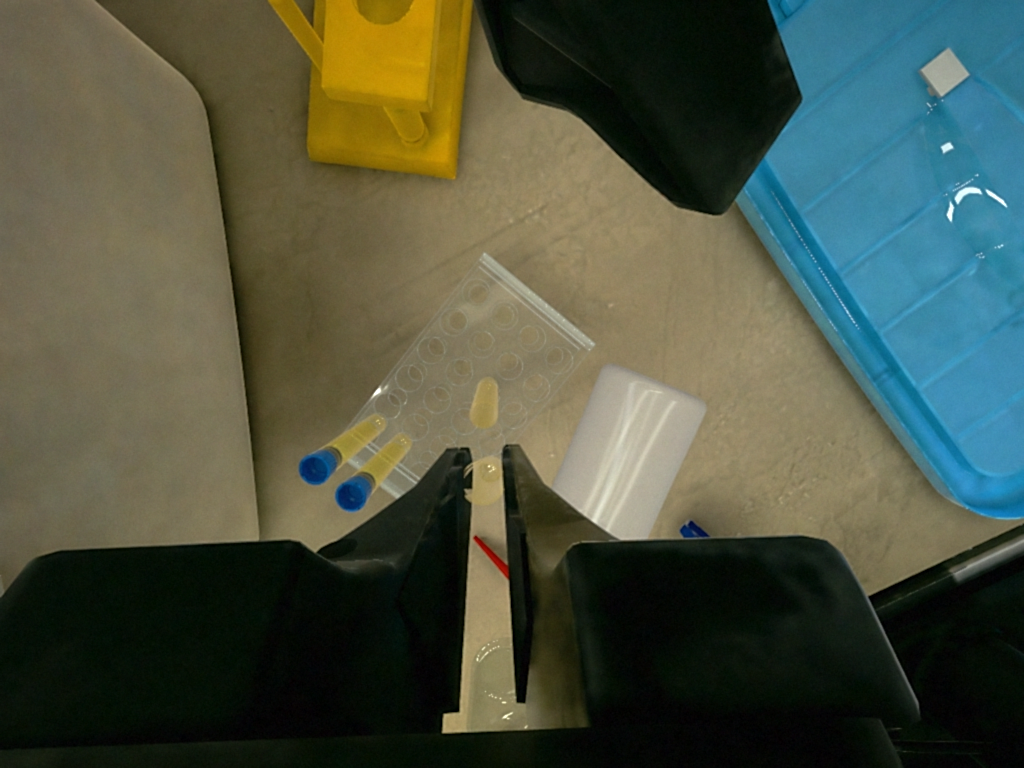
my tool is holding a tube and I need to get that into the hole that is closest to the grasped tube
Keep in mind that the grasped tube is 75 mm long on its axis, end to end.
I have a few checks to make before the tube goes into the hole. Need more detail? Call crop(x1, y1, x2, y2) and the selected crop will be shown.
crop(390, 390, 570, 570)
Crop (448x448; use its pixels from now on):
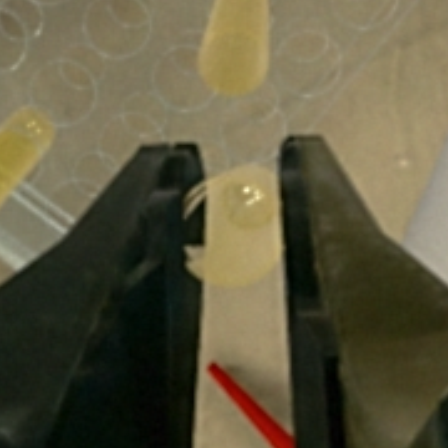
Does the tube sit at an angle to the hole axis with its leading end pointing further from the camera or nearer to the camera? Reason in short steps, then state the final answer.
Leading end at (251, 197)
50 mm back along its center line: (239, 216)
If it were straight, that would be at (244, 322)
The difference has a component of 100.3 px nearer to the camera
At about 7.37 px/mm, that's 100.3 / 7.37 = 13.6 mm
Its back end leans asin(13.6 / 50) = 16° that way, so its leading end points further from the camera
=> further
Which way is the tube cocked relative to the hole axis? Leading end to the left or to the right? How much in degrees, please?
right, 2 degrees
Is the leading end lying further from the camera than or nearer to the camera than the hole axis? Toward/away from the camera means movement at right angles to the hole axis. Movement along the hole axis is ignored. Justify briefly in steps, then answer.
Leading end at (251, 197), hole at (252, 131)
Gap along the axis ≈ 50.9 mm
Pushed straight in, it lands at (255, 120)
Its miss has a component of 11.2 px nearer to the camera
Scale that way ≈ 4.59 px/mm
Offset = 11.2 / 4.59 = 2.4 mm
=> nearer
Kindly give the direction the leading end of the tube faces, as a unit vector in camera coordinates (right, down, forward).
[-0.01, 0.13, 0.99]
